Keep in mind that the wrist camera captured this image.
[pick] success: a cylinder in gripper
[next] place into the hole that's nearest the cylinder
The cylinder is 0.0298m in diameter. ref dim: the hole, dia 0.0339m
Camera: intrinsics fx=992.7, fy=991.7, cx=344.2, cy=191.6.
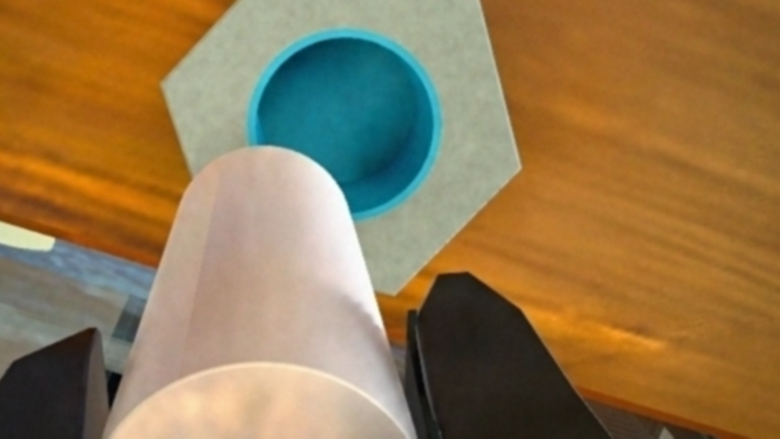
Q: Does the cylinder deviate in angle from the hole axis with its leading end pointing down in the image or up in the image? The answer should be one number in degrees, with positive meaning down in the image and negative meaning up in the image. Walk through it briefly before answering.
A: Leading end at (263, 230)
50 mm back along its center line: (262, 346)
If it were straight, that would be at (260, 337)
The difference has a component of 8.8 px down in the image
At about 7.71 px/mm, that's 8.8 / 7.71 = 1.1 mm
Its tail end leans asin(1.1 / 50) = 1° that way, so its leading end points up in the image
Final answer: -1
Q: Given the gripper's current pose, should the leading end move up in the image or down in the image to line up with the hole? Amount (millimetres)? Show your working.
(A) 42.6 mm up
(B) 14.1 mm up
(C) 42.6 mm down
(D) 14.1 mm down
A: Leading end at (263, 230), hole at (345, 127)
Gap along the axis ≈ 22.2 mm
Pushed straight in, it lands at (264, 200)
Its miss has a component of 72.0 px down in the image
Scale that way ≈ 5.12 px/mm
Offset = 72.0 / 5.12 = 14.1 mm
Final answer: B
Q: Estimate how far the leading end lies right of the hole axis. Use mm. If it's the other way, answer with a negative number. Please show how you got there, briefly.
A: Leading end at (263, 230), hole at (345, 127)
Gap along the axis ≈ 22.2 mm
Pushed straight in, it lands at (264, 200)
Its miss has a component of 80.8 px left
Scale that way ≈ 5.23 px/mm
Offset = 80.8 / 5.23 = 15.4 mm
Final answer: -15.4
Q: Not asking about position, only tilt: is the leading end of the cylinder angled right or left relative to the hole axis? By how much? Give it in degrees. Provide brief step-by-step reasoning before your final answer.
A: Leading end at (263, 230)
50 mm back along its center line: (262, 346)
If it were straight, that would be at (260, 337)
The difference has a component of 1.9 px right
At about 8.23 px/mm, that's 1.9 / 8.23 = 0.2 mm
Its tail end leans asin(0.2 / 50) = 0° that way
Final answer: 0°
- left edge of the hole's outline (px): (255, 128)
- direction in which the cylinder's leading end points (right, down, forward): [-0.07, -0.25, 0.97]
